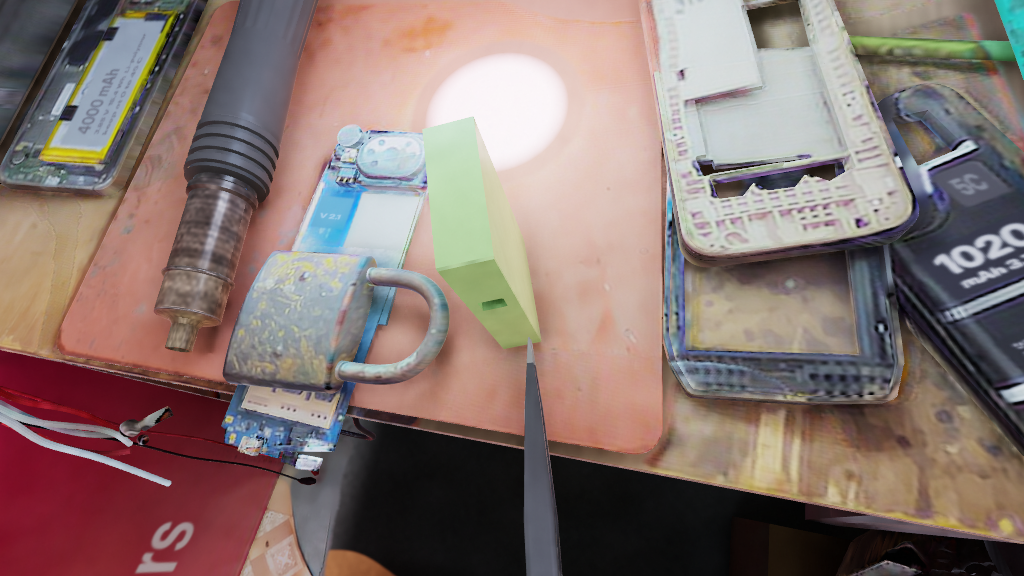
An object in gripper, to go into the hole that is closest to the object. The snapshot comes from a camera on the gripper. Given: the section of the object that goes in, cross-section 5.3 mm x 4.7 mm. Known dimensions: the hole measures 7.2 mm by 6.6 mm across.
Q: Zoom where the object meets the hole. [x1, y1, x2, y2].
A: [410, 250, 660, 500]
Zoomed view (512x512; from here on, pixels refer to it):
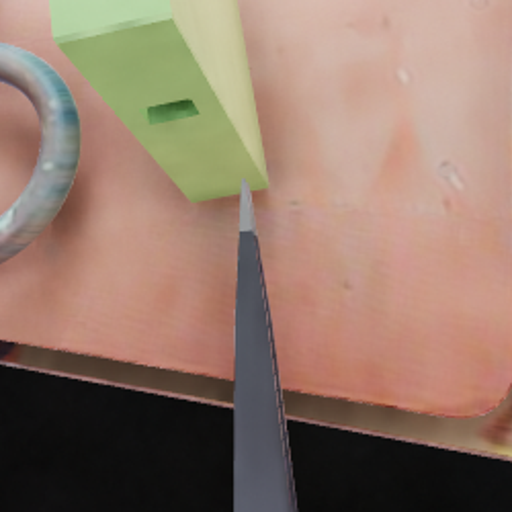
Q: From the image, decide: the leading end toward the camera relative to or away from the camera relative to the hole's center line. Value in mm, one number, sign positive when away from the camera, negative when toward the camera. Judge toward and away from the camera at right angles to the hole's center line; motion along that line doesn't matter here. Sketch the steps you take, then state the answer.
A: Leading end at [245, 181], hole at [169, 112]
Gap along the axis ≈ 11.7 mm
Pushed straight in, it lands at [231, 98]
Its miss has a component of 4.2 px toward the camera
Scale that way ≈ 2.73 px/mm
Offset = 4.2 / 2.73 = 1.5 mm
Answer: -1.5
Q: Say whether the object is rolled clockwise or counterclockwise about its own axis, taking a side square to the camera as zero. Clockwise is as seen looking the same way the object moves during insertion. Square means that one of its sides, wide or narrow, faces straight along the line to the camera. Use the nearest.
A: Counterclockwise
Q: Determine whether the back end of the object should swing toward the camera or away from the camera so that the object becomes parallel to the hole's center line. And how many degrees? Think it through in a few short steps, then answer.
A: If it were straight, the object would be seen about 73° from end-on
It's seen about 72° from end-on
Its back end leans 73 - 72 = 1° toward the camera, so its leading end points away from the camera
Answer: 1° away
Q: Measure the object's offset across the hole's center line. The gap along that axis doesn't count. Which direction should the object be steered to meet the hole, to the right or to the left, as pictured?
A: It should be steered to the left.
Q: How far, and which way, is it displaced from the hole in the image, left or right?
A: 8.5 mm right
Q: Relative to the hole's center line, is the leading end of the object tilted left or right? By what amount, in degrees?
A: 6° right
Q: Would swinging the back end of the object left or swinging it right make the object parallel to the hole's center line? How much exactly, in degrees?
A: 6° right
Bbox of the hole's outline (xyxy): [137, 98, 200, 125]
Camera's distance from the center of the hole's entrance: 14.6 cm
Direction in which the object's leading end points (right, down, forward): [-0.04, -0.92, 0.40]
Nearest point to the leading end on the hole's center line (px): [181, 194]
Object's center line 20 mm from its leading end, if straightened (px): [270, 336]
